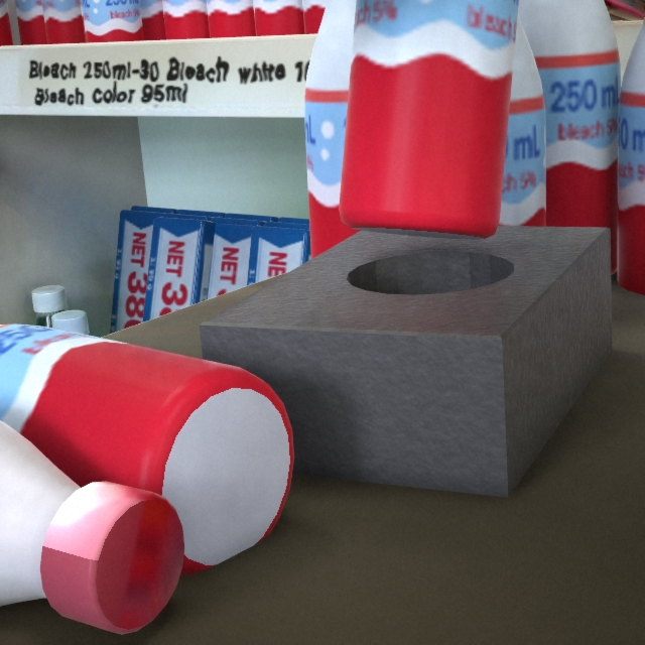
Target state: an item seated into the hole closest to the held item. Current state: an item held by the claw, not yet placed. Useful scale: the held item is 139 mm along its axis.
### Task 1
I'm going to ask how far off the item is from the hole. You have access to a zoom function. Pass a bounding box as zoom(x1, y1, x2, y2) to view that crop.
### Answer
zoom(230, 0, 620, 390)
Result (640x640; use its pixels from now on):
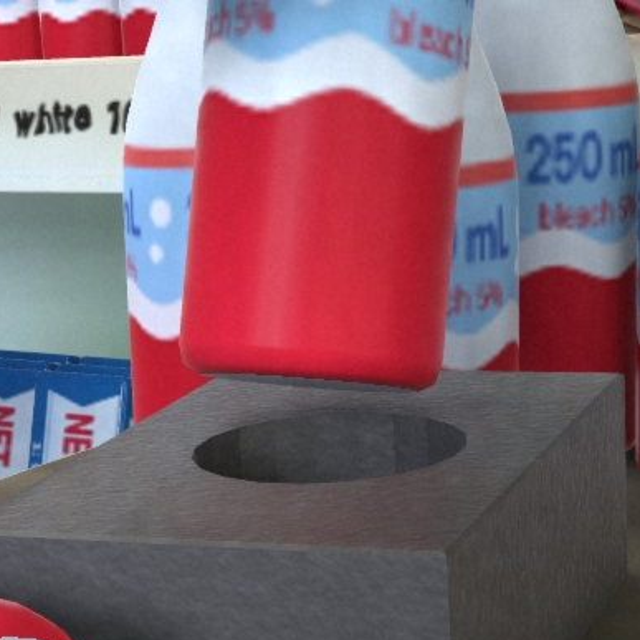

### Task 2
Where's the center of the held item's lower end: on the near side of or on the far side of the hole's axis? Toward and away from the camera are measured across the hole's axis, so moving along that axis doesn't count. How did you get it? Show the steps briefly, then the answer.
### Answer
Bottom at (308, 383), hole at (328, 446)
Gap along the axis ≈ 8.3 mm
Pushed straight in, it lands at (311, 429)
Its miss has a component of 17.2 px to the far side
Scale that way ≈ 1.39 px/mm
Offset = 17.2 / 1.39 = 12.4 mm
Answer: far side

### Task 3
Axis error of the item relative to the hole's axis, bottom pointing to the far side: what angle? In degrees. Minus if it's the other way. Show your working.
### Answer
If it were straight, the item would be seen about 78° from end-on
It's seen about 92° from end-on
Its back end leans 92 - 78 = 14° to the far side, so its bottom points to the near side
Answer: -14

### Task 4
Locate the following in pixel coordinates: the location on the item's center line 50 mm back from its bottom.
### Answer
(333, 91)

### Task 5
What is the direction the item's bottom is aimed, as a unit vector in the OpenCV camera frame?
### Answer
[-0.08, 1.00, 0.03]

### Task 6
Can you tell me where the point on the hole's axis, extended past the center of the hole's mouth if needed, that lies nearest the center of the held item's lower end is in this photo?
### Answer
(326, 397)

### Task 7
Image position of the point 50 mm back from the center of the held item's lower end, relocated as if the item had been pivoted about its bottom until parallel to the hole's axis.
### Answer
(291, 87)
